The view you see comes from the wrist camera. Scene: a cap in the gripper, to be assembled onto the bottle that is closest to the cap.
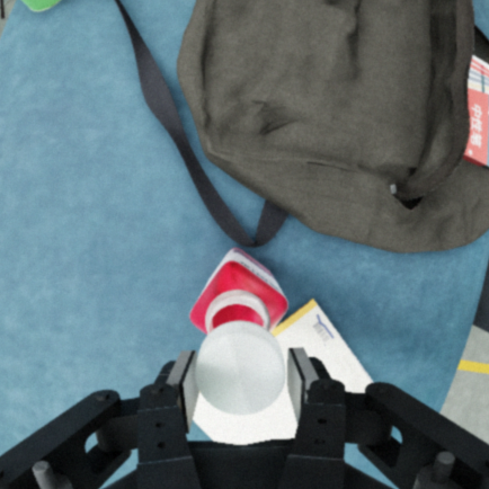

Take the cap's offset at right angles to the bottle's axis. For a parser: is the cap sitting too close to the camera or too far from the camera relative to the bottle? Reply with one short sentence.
It is too far from the camera.

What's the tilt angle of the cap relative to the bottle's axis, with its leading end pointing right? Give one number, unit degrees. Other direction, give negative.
+0.7

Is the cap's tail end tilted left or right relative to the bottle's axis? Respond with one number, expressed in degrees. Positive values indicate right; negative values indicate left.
-0.7
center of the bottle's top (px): (237, 332)
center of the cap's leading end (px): (241, 361)
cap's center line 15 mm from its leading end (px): (240, 374)
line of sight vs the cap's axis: 22.7°
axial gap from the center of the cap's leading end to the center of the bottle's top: 31.4 mm
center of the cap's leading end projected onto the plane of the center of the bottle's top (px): (240, 339)
